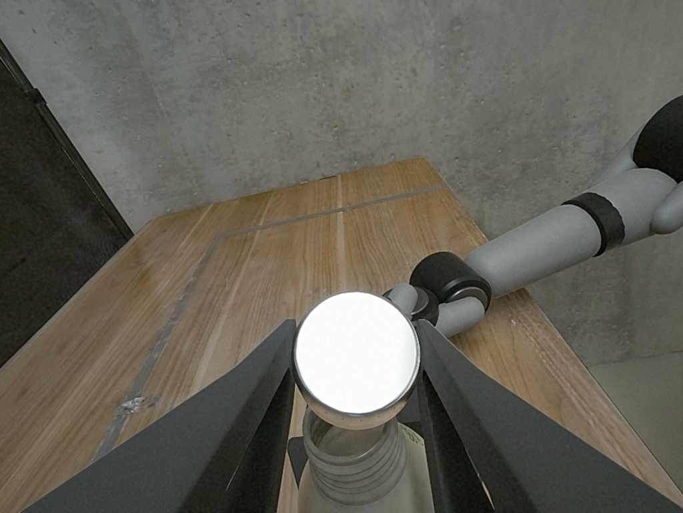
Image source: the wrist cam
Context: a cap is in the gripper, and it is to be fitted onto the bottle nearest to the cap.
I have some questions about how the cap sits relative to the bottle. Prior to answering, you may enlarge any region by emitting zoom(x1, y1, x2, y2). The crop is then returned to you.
zoom(270, 263, 520, 513)
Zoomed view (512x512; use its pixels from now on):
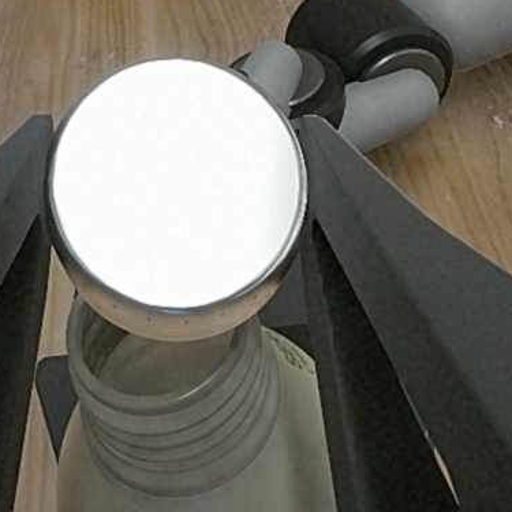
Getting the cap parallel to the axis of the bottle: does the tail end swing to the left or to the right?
left
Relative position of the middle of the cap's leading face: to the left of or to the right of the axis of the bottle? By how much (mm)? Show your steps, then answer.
Lower end at (174, 207), bottle at (155, 314)
Gap along the axis ≈ 25.8 mm
Pushed straight on, it lands at (204, 310)
Its miss has a component of 48.5 px to the right
Scale that way ≈ 5.72 px/mm
Offset = 48.5 / 5.72 = 8.5 mm
Answer: right, 8.5 mm
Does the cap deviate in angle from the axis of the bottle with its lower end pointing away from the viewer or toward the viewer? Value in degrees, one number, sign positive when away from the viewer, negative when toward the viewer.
29
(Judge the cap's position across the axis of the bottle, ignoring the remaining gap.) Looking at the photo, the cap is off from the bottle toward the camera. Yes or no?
Yes
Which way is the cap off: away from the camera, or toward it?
toward
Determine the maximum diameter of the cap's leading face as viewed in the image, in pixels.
248 px
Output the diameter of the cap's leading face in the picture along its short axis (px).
244 px
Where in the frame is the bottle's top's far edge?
(135, 243)
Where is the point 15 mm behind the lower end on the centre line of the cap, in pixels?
(175, 176)
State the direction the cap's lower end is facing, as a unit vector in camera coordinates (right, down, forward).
[0.03, 0.53, 0.85]
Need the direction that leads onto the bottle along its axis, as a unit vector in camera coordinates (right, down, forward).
[0.22, 0.84, 0.50]
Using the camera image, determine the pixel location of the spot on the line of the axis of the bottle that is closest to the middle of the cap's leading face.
(120, 213)
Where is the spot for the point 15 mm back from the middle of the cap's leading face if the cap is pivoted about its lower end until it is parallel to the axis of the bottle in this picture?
(154, 136)
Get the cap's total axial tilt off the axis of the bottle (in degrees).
29 deg
